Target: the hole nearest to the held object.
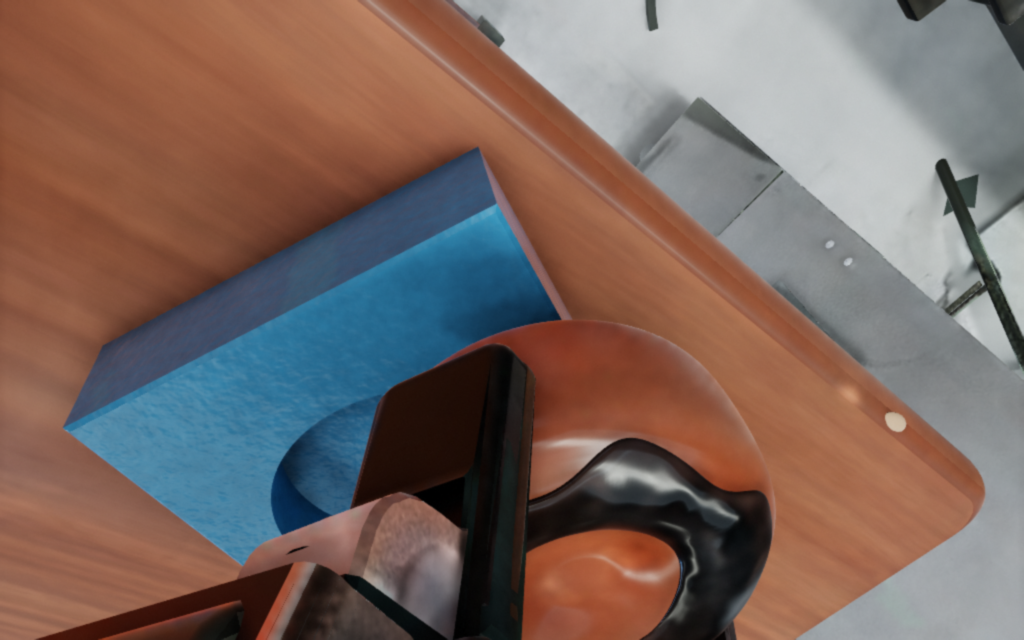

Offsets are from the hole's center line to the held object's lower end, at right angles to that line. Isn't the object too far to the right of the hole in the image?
Yes
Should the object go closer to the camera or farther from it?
Farther
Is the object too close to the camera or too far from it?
Too close
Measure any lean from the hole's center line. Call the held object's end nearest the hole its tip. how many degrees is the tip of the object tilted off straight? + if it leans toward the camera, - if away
-2°
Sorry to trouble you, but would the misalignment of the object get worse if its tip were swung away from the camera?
Yes
